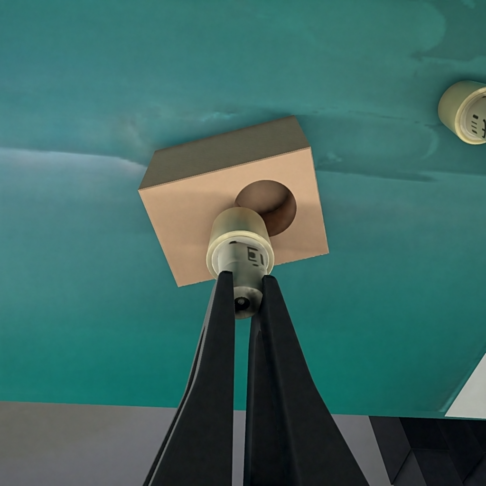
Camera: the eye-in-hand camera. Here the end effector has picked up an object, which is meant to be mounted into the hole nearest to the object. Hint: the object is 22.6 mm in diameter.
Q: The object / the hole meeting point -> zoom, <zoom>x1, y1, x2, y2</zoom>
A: <zoom>110, 150, 290, 330</zoom>
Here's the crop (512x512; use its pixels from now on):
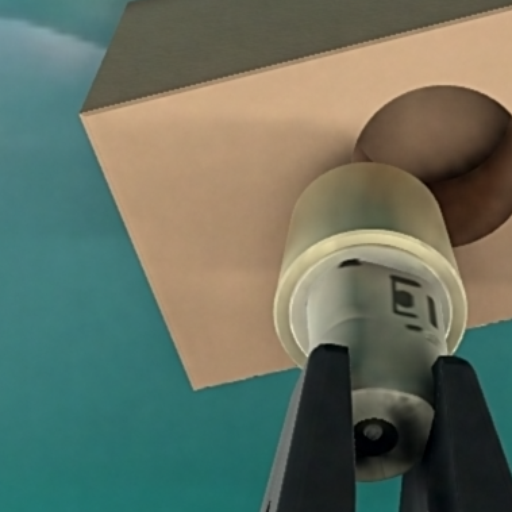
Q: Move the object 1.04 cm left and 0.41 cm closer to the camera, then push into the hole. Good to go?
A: Not yet. That move goes the wrong way. Move the object 1.04 cm right and 0.41 cm closer to the camera. Then guide it straight in.
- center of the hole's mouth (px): (441, 170)
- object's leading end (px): (366, 230)
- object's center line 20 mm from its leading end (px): (370, 318)
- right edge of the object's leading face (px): (445, 222)
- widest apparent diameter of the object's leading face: 154 px
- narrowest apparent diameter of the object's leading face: 135 px
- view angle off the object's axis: 30°
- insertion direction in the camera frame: [-0.03, -0.52, 0.85]
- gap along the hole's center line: 0.66 cm
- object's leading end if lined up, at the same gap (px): (445, 193)
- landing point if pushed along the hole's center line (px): (365, 206)
